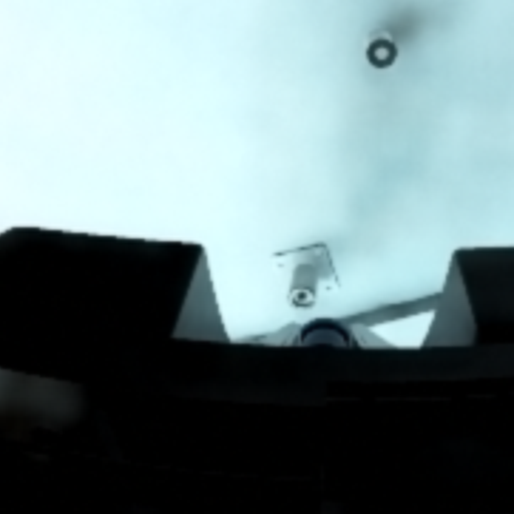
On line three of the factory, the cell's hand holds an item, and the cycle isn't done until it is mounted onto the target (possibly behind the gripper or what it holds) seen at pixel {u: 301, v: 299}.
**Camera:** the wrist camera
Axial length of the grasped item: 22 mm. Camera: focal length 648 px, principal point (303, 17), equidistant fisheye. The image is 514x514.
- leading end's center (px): (324, 340)
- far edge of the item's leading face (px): (321, 363)
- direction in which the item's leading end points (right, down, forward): [0.06, 0.02, 1.00]
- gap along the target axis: 20.6 mm
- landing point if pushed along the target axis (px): (327, 301)
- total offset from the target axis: 7.3 mm
